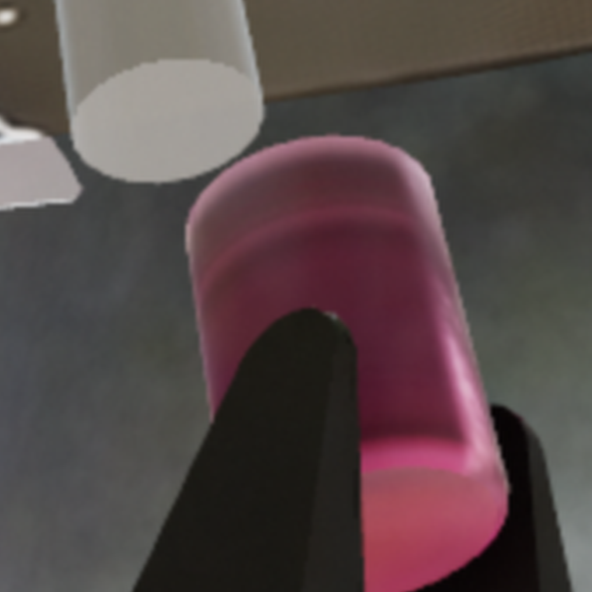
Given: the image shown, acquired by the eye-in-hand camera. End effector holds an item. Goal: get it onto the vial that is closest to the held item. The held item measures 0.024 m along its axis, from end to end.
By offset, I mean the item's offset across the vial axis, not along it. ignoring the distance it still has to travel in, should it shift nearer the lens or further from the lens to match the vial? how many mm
nearer the lens, 9 mm

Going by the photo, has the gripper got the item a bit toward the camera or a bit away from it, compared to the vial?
A bit away from the camera, 9 mm.

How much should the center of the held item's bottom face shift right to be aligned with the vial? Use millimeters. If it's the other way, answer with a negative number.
-8

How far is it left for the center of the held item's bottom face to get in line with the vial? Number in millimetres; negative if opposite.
8

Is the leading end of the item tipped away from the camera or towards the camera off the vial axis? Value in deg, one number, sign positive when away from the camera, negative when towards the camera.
2

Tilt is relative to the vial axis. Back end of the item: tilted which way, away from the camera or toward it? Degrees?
Toward the camera, 2°

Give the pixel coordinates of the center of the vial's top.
[168, 122]

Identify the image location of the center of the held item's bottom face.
[310, 218]

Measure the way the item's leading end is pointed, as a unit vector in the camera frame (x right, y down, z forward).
[-0.18, -0.66, 0.73]

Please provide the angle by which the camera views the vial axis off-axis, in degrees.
52°

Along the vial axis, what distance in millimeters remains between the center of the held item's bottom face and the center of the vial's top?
3 mm

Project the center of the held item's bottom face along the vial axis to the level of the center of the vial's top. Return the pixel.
[302, 180]

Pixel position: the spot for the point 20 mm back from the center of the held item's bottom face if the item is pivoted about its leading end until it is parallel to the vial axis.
[370, 489]
